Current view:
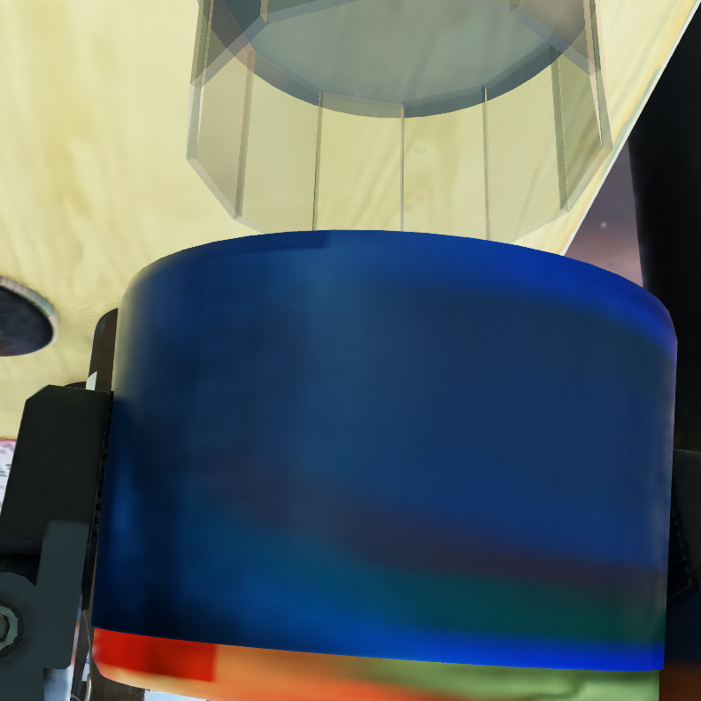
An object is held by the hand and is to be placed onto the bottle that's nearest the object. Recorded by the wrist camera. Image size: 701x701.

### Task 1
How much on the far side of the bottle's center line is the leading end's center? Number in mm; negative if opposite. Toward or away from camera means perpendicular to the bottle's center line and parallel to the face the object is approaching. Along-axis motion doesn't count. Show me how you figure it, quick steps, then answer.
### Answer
Leading end at (393, 331), bottle at (395, 154)
Gap along the axis ≈ 29.1 mm
Pushed straight on, it lands at (396, 131)
Its miss has a component of 22.8 px nearer to the camera
Scale that way ≈ 4.96 px/mm
Offset = 22.8 / 4.96 = 4.6 mm
Answer: -4.6

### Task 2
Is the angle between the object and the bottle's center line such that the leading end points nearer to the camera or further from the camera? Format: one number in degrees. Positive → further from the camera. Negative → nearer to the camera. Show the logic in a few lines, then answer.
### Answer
If it were straight, the object would be seen about 62° from end-on
It's seen about 74° from end-on
Its rear end leans 74 - 62 = 12° further from the camera, so its leading end points nearer to the camera
Answer: -12

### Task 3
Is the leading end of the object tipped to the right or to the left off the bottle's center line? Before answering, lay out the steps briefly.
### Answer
Leading end at (393, 331)
30 mm back along its center line: (377, 589)
If it were straight, that would be at (390, 582)
The difference has a component of 13.8 px to the left
At about 9.18 px/mm, that's 13.8 / 9.18 = 1.5 mm
Its rear end leans asin(1.5 / 30) = 3° that way, so its leading end points to the right
Answer: Right
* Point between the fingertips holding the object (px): (379, 450)
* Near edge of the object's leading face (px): (391, 228)
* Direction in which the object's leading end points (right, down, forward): [0.07, -0.98, 0.18]
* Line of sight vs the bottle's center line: 52°
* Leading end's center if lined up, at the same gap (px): (393, 349)
